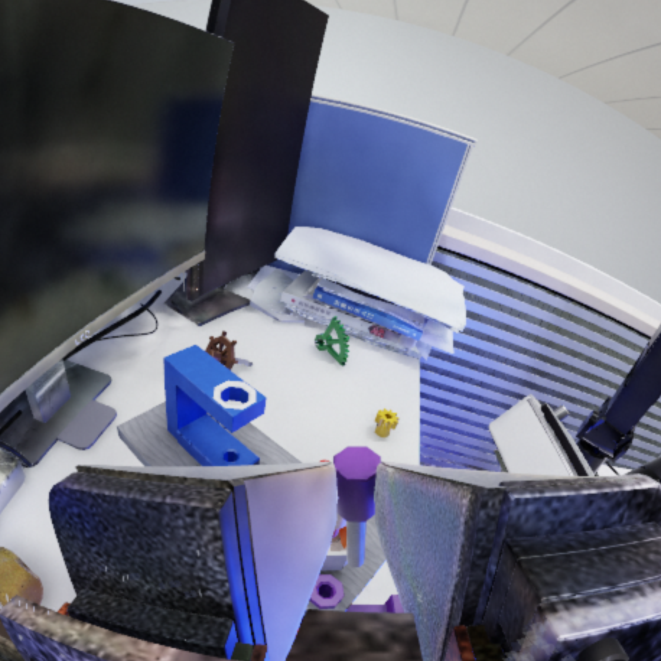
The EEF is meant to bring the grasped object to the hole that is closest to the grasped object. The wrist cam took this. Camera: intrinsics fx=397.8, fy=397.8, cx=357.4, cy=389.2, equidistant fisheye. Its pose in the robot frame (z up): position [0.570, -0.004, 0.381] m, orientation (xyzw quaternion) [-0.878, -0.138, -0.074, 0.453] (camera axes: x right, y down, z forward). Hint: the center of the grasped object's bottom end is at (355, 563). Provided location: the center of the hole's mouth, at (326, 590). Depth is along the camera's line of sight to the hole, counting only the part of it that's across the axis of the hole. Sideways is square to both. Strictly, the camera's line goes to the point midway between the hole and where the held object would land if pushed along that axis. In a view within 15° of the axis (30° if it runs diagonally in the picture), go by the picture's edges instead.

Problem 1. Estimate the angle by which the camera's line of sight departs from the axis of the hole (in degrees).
26°

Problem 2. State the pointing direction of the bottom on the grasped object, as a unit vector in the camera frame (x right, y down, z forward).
[-0.01, 0.80, 0.61]

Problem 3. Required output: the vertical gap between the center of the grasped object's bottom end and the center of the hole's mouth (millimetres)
44.5 mm

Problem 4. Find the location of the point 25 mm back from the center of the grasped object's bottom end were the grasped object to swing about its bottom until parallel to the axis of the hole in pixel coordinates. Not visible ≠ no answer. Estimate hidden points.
(373, 532)

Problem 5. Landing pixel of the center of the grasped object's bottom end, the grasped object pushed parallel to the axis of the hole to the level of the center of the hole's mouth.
(332, 602)

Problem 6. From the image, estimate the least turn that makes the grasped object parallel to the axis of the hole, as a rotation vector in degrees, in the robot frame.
[-3, 14, 0]

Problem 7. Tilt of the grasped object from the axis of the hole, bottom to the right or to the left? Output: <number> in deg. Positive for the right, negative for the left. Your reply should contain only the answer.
13

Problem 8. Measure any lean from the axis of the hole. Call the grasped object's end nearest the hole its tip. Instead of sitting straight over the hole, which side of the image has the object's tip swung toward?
Right

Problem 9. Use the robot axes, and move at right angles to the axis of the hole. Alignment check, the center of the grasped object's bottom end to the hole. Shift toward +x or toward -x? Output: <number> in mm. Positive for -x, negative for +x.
4.9

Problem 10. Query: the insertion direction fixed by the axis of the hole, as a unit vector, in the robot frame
[0.00, 0.00, -1.00]

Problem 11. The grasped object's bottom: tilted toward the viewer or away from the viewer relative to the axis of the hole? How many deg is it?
Away, 6°

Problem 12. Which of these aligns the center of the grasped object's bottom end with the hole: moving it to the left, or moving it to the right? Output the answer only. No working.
Left

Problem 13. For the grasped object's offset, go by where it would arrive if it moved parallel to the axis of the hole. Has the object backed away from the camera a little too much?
No

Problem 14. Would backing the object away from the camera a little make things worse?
No
